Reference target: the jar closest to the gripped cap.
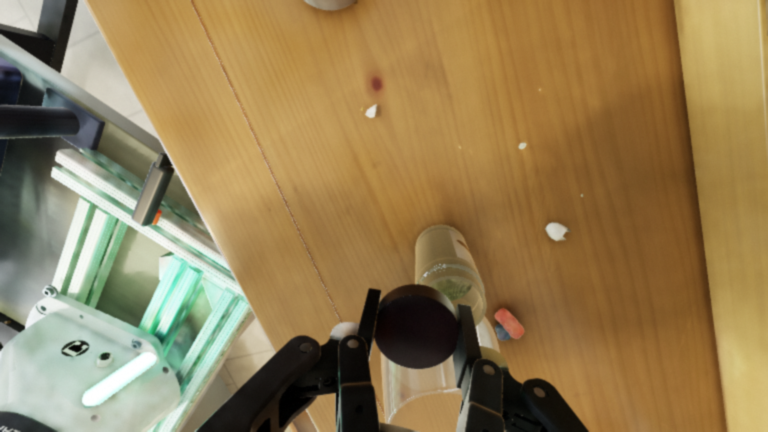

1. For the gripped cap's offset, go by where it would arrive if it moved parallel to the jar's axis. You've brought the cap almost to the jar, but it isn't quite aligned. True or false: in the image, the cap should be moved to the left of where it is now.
False
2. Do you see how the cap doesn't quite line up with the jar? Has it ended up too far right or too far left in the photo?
It's ended up too far left.
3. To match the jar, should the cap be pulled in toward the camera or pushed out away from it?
Pulled in
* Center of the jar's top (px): [451, 306]
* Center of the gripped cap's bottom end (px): [415, 320]
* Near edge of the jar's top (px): [449, 275]
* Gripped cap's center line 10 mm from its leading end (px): [415, 331]
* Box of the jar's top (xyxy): [418, 276, 485, 334]
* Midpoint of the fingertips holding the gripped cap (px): [415, 308]
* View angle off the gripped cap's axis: 35°
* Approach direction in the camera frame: [0.11, -0.29, 0.95]
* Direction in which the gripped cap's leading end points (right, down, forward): [0.10, -0.27, 0.96]
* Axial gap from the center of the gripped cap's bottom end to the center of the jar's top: 9.7 mm
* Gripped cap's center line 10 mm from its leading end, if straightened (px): [415, 332]
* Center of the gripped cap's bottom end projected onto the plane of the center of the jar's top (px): [415, 309]
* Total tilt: 1°
